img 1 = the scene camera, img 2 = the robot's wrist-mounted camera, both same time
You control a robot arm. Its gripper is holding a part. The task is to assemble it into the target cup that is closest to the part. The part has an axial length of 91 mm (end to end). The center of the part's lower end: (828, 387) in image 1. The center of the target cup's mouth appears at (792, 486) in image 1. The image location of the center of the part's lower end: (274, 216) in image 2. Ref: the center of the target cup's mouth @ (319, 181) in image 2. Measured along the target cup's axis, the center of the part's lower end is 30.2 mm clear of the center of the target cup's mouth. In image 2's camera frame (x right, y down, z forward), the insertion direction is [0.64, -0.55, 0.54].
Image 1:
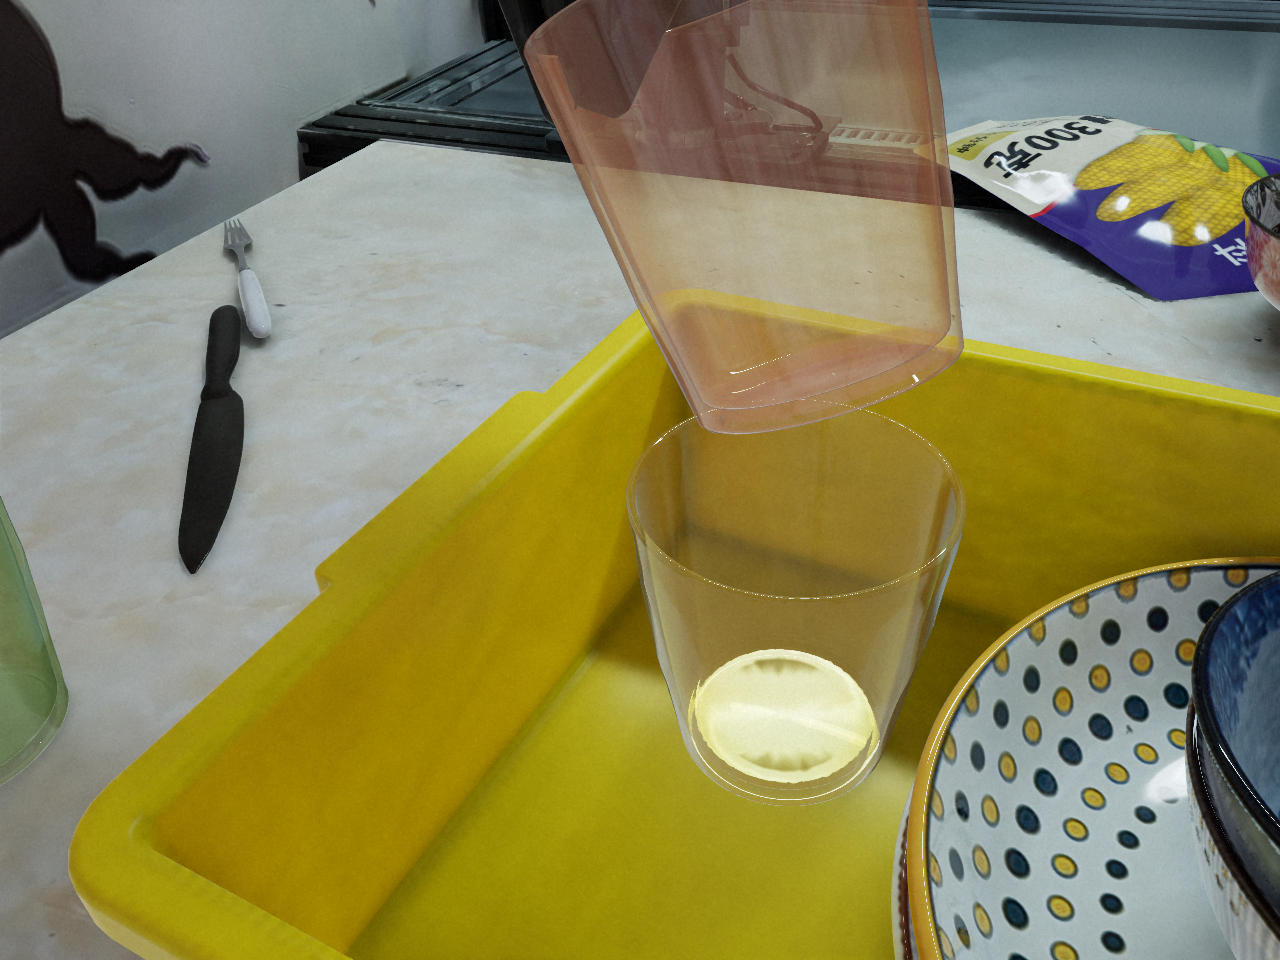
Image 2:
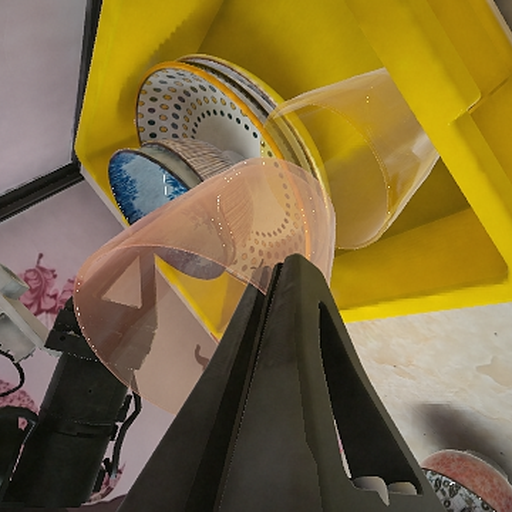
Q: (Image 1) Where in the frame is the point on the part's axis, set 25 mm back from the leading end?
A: (798, 283)
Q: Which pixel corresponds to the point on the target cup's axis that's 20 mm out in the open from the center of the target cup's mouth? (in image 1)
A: (795, 419)
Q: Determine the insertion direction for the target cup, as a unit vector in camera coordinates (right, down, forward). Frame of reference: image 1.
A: [0.06, 0.80, 0.60]
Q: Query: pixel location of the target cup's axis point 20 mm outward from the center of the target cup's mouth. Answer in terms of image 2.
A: (294, 199)
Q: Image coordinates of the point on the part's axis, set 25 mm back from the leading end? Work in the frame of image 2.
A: (256, 243)
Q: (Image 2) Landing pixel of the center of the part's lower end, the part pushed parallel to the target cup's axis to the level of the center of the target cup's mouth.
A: (312, 187)
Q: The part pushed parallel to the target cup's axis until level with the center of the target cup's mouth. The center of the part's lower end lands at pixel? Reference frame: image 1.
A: (821, 491)
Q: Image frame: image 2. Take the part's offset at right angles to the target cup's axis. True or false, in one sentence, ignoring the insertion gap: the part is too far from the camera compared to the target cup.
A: True, it is too far from the camera.
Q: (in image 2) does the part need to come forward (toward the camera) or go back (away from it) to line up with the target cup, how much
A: forward, 7 mm
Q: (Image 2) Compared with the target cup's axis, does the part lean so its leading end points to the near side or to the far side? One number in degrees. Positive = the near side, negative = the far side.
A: -24
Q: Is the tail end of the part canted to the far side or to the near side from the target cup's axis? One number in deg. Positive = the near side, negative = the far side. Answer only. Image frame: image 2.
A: 24
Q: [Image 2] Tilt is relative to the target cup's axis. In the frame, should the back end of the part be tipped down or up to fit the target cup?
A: up
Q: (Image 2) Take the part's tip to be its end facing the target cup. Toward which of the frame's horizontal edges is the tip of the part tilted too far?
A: Toward the top edge
